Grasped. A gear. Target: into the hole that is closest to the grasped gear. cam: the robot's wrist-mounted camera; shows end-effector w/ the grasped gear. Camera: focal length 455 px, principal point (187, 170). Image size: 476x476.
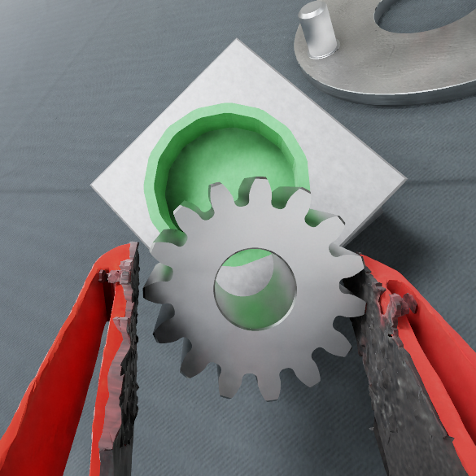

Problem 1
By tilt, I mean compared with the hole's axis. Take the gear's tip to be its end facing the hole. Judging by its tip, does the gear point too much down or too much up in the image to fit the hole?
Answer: up

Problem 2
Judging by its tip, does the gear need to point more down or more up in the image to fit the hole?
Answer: down

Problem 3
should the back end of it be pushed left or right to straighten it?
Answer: left
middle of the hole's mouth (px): (224, 181)
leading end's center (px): (242, 265)

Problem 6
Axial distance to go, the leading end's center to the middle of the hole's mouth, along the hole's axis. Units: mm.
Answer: Can't tell exactly when looking along the axis: probably 10 to 25 mm. A look from the side would settle it.
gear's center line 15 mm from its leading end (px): (249, 277)
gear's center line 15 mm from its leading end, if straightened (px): (237, 264)

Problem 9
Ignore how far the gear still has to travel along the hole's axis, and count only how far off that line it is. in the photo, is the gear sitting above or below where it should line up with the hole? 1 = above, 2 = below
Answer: 2

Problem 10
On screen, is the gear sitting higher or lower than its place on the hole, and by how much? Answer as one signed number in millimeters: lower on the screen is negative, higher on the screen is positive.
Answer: -25.0 mm
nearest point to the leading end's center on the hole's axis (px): (215, 166)
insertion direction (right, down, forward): [0.18, 0.21, 0.96]
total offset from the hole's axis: 25.8 mm
